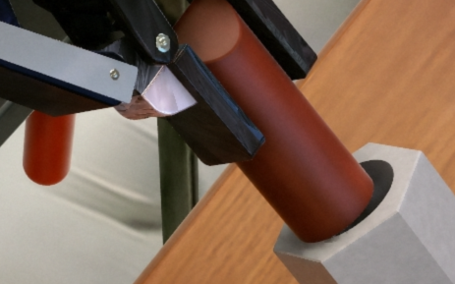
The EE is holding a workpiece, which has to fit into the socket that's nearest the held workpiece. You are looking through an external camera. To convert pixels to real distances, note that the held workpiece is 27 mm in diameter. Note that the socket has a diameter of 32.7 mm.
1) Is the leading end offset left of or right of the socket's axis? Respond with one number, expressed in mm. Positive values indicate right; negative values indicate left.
-4.0
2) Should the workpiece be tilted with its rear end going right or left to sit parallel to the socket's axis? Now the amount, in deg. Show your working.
Leading end at (335, 209)
50 mm back along its center line: (233, 85)
If it were straight, that would be at (236, 82)
The difference has a component of 4.2 px left
At about 3.61 px/mm, that's 4.2 / 3.61 = 1.2 mm
Its rear end leans asin(1.2 / 50) = 1° that way, so its leading end points right
So: 1 degree right
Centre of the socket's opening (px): (345, 199)
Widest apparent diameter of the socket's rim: 114 px
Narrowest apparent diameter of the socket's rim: 52 px
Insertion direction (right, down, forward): [0.56, 0.70, 0.43]
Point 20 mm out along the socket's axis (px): (307, 150)
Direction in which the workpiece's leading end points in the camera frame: [0.58, 0.69, 0.43]
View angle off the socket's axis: 63 degrees
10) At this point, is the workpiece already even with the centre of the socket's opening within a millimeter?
Yes
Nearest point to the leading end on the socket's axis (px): (344, 197)
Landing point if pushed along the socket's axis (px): (336, 211)
